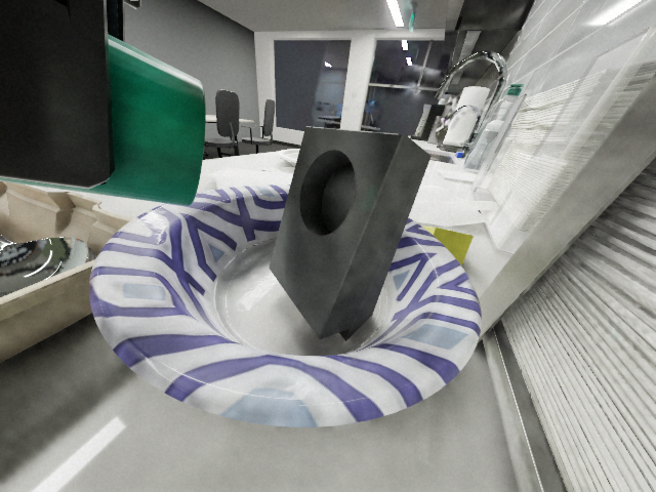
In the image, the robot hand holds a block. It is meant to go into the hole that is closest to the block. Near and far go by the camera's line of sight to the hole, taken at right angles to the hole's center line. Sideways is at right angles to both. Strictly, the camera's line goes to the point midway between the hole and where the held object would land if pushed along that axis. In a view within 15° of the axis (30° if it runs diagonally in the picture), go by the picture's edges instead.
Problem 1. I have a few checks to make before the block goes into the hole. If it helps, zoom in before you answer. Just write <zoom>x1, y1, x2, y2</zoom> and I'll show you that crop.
<zoom>40, 0, 410, 370</zoom>
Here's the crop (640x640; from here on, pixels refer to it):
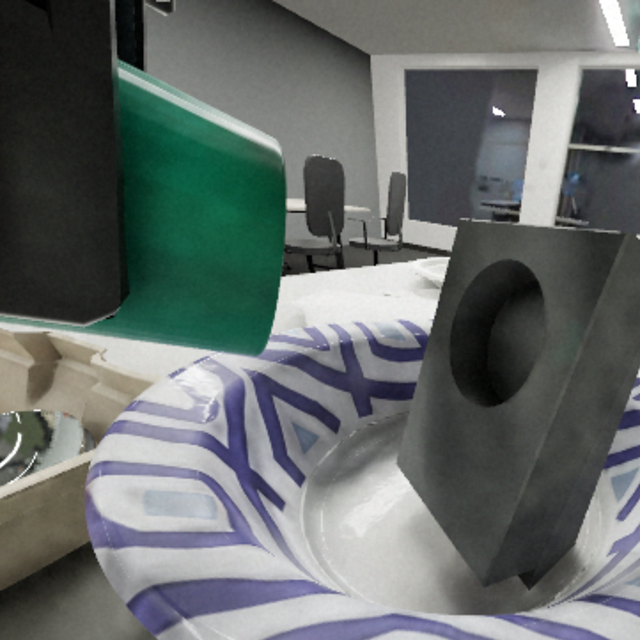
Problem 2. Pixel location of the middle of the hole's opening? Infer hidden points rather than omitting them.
(489, 335)
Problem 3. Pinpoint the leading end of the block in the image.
(266, 257)
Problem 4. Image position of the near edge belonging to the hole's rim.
(540, 350)
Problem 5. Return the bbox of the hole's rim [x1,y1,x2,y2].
[449, 259, 545, 407]
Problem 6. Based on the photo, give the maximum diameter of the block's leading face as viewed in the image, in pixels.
216 px
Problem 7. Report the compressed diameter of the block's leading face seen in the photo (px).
31 px
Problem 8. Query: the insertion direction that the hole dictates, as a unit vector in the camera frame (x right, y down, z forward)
[0.75, 0.03, 0.66]
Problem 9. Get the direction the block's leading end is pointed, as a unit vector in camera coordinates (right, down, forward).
[0.74, 0.03, 0.68]
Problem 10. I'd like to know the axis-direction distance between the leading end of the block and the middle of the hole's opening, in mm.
41.9 mm
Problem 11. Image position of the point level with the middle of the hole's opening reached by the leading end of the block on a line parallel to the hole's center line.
(483, 321)
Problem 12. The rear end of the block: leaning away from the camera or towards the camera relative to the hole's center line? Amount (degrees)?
Towards, 1.0°
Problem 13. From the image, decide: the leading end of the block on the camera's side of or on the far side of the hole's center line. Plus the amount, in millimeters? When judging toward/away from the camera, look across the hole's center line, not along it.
Far side, 3.7 mm
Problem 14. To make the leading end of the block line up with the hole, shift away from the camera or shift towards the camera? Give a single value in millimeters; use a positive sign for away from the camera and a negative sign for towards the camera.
-3.7
